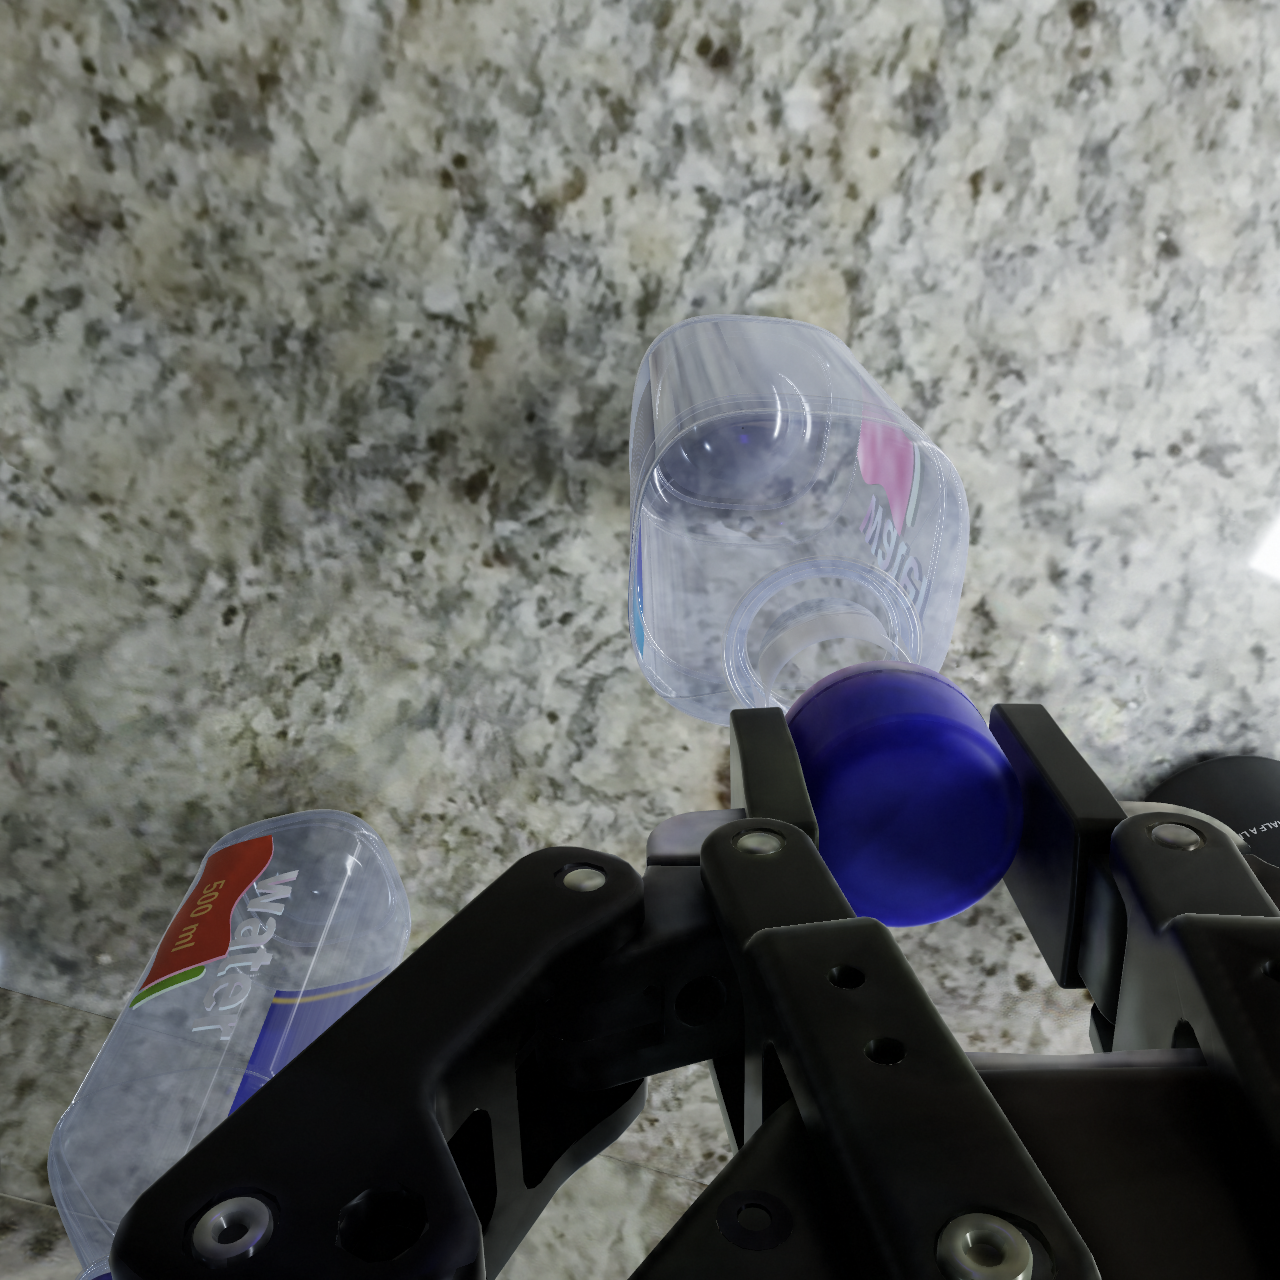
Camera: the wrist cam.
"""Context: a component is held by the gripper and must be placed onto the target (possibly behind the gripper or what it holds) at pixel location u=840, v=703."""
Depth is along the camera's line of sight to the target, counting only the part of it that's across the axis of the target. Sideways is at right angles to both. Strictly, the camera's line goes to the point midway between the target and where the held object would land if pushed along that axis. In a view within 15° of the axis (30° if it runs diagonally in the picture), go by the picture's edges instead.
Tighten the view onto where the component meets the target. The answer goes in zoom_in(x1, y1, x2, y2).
zoom_in(740, 550, 1120, 930)
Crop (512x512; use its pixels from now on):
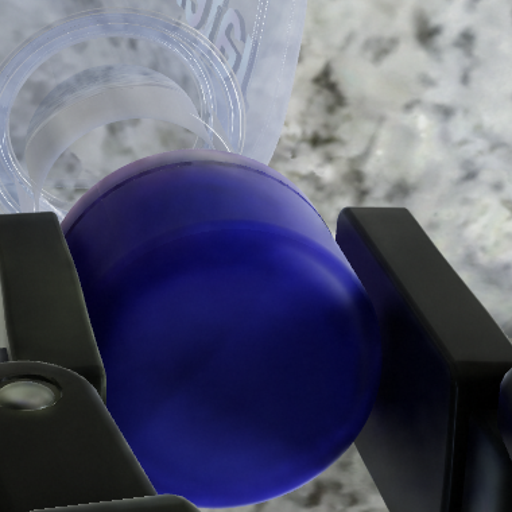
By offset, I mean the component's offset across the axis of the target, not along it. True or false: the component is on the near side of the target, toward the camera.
False
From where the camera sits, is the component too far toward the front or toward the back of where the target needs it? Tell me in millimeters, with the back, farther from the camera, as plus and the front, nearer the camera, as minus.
+4 mm
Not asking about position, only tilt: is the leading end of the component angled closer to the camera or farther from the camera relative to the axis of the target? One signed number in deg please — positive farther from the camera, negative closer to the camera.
5.5
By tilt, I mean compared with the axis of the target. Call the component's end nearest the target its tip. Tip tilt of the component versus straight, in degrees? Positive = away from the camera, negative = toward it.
+5.5°
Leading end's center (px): (187, 284)
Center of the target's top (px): (135, 206)
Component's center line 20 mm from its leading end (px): (224, 373)
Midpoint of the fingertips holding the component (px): (188, 296)
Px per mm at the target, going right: 9.0
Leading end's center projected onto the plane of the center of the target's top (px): (164, 225)
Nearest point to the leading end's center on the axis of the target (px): (156, 264)
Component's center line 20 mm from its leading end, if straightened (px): (229, 390)
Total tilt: 5.5°
